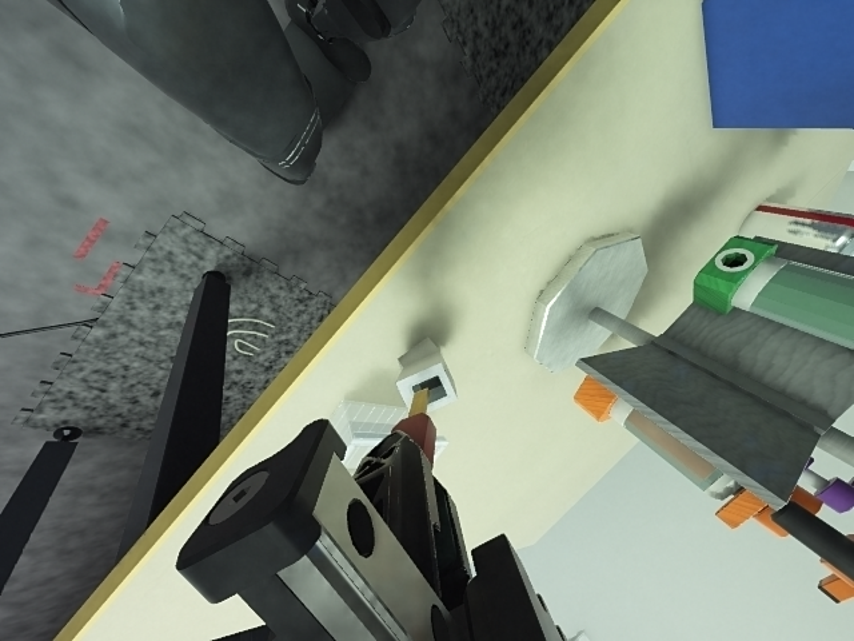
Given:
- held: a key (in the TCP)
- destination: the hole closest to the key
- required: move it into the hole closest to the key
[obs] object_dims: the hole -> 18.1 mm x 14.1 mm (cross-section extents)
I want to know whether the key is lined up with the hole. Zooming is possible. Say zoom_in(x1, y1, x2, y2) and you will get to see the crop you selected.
zoom_in(350, 320, 490, 460)
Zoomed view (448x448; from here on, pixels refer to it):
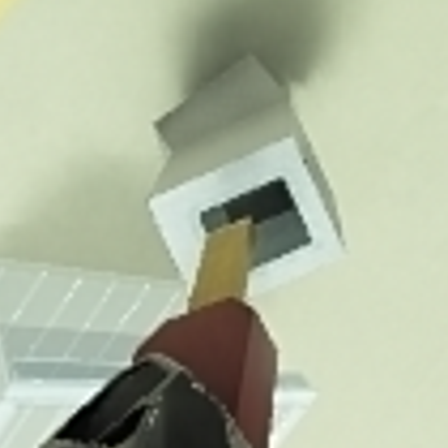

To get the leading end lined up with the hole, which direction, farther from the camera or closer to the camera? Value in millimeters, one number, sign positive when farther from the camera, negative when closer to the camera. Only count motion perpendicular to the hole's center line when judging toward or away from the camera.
2.3

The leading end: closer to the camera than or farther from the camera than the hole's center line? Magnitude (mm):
2.3 mm closer

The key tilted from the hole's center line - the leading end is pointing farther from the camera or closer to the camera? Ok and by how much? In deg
15° closer

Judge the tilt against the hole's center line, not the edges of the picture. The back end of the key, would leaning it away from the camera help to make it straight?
No

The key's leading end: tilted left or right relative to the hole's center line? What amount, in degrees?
2° right

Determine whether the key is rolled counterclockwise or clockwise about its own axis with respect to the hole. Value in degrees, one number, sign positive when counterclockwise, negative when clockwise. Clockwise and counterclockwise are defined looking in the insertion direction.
1

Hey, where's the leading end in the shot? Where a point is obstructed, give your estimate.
[232, 227]

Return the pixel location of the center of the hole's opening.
[255, 228]

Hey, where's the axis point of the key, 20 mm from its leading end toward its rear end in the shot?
[217, 295]

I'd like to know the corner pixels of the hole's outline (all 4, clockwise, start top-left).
[196, 213], [283, 175], [314, 242], [227, 281]

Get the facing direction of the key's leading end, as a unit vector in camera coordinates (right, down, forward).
[0.10, -0.30, 0.95]

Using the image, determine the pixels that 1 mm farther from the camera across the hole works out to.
5.2

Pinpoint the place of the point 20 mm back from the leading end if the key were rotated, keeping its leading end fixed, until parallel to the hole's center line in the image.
[225, 265]

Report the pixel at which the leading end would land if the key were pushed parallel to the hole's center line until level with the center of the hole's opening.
[235, 213]

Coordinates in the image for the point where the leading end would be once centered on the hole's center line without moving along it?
[254, 243]
